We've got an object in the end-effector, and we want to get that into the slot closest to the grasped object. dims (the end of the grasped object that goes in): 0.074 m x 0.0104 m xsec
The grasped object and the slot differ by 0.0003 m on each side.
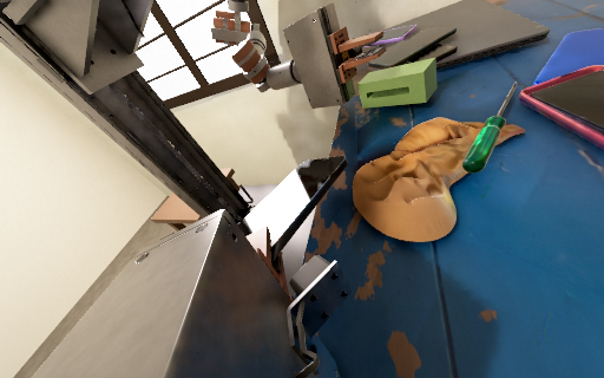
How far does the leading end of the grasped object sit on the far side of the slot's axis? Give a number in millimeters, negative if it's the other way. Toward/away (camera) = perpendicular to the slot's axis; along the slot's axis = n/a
0.1

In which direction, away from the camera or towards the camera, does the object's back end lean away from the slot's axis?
towards

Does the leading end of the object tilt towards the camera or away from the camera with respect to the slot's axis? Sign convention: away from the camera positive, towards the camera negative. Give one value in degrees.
15.1

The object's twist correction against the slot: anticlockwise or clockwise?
The twist correction is clockwise.

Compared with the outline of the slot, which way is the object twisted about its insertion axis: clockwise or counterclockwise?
It's twisted counterclockwise.
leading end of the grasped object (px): (325, 161)
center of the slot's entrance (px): (386, 93)
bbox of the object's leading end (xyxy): [306, 155, 347, 166]
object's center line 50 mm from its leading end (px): (306, 181)
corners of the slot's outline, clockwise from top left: (366, 92), (408, 86), (409, 93), (367, 98)
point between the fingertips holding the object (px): (260, 243)
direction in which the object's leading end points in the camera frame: [0.54, -0.59, 0.61]
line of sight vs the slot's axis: 36.4 deg

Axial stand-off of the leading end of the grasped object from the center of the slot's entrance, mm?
Can't tell exactly from this far: about 153 to 195 mm. A closer look would settle it.
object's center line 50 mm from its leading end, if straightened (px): (303, 186)
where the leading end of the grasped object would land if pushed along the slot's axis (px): (386, 93)
